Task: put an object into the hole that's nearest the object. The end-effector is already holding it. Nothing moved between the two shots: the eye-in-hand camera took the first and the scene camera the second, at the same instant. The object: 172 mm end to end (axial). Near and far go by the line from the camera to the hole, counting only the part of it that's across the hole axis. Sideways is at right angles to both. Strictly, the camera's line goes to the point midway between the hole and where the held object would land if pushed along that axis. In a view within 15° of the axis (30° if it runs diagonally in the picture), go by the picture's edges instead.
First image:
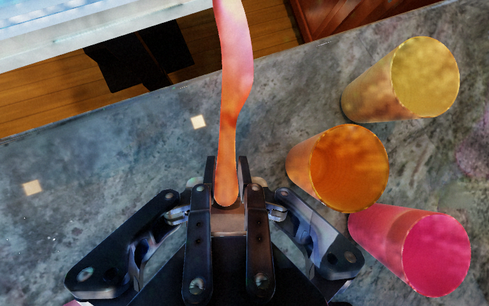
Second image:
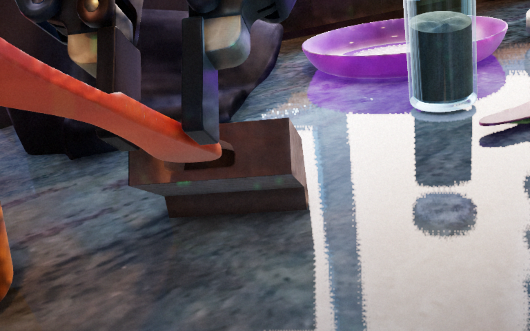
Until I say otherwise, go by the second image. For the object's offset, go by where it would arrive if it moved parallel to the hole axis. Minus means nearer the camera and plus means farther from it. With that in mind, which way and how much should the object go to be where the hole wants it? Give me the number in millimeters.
+0.7 mm
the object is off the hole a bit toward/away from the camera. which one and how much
toward, 0.7 mm
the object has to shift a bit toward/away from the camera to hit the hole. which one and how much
away, 0.7 mm
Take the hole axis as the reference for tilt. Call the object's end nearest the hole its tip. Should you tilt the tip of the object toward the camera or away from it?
toward
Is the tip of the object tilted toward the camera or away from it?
away
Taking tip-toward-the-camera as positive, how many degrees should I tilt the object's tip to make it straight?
2.2 degrees
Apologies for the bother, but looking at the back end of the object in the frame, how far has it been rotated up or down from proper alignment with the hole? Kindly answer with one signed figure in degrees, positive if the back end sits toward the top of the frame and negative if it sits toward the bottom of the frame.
-2.1°
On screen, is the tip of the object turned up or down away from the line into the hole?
up
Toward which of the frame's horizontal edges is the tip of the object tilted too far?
Toward the top edge
